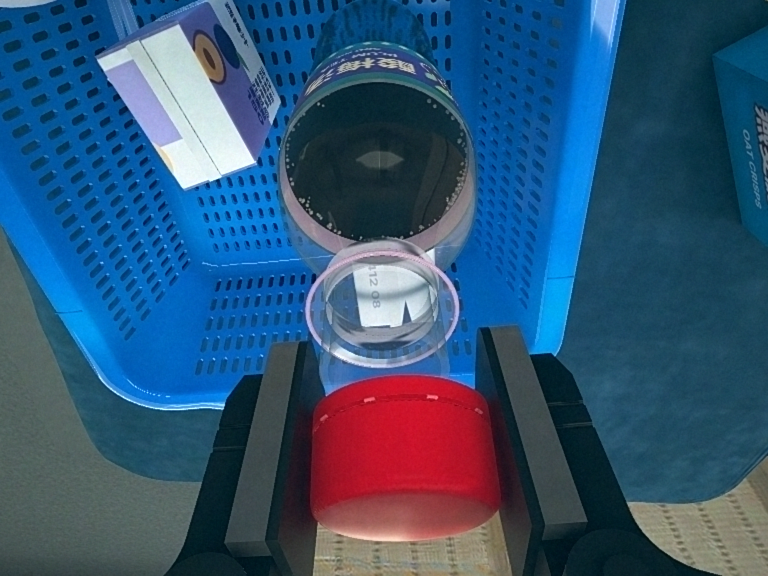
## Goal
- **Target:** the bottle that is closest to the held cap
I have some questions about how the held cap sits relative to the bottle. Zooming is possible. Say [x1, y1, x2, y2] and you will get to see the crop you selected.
[230, 230, 530, 530]
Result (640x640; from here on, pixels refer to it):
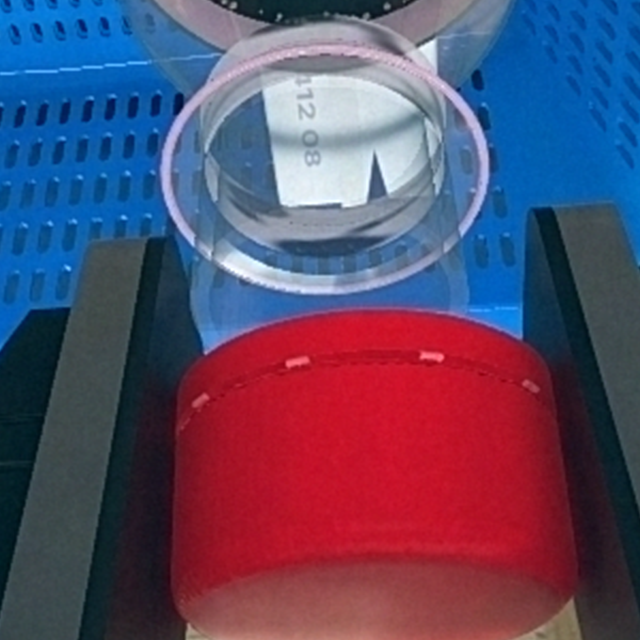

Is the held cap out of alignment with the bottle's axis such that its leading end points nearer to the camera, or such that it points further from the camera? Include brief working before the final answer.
If it were straight, the held cap would be seen about 52° from end-on
It's seen about 65° from end-on
Its tail end leans 65 - 52 = 13° further from the camera, so its leading end points nearer to the camera
Answer: nearer

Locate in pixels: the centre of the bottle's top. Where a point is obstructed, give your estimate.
(329, 304)

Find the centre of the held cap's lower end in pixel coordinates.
(364, 399)

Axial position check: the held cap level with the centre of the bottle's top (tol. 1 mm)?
no

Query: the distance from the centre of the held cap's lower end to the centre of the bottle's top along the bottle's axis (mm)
9.8 mm

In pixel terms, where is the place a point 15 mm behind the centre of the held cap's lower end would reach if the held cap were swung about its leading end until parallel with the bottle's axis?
(375, 570)

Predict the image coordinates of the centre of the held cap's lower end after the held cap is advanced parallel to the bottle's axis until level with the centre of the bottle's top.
(358, 310)
